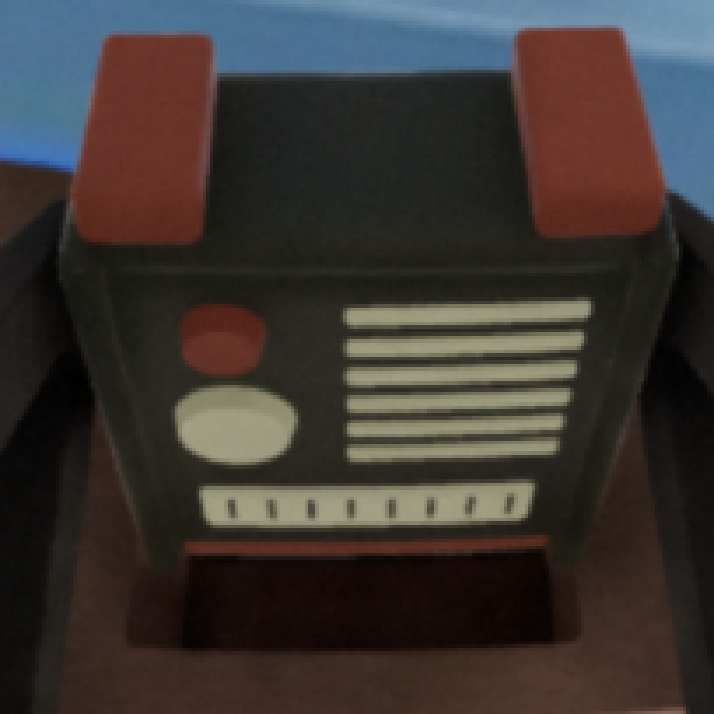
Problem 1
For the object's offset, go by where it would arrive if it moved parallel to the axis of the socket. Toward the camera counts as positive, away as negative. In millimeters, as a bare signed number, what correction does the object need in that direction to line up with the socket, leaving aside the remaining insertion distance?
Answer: 5.5
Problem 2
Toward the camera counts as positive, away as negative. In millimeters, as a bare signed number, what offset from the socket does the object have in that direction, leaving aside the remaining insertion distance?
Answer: -5.5
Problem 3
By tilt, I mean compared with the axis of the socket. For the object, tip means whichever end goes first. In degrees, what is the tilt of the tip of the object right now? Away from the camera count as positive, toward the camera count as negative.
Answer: +4.2°
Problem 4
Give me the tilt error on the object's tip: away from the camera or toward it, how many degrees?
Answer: Away from the camera, 4.2°
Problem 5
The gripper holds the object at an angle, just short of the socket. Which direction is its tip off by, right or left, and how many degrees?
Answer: Left, 3.1 degrees
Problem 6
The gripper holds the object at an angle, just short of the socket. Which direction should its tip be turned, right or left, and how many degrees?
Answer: Right, 3.1 degrees
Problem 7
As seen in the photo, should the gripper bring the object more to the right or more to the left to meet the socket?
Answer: It should bring it more to the left.
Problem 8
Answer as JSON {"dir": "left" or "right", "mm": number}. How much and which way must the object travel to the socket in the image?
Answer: {"dir": "left", "mm": 2.2}
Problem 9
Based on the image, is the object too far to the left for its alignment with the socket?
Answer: No
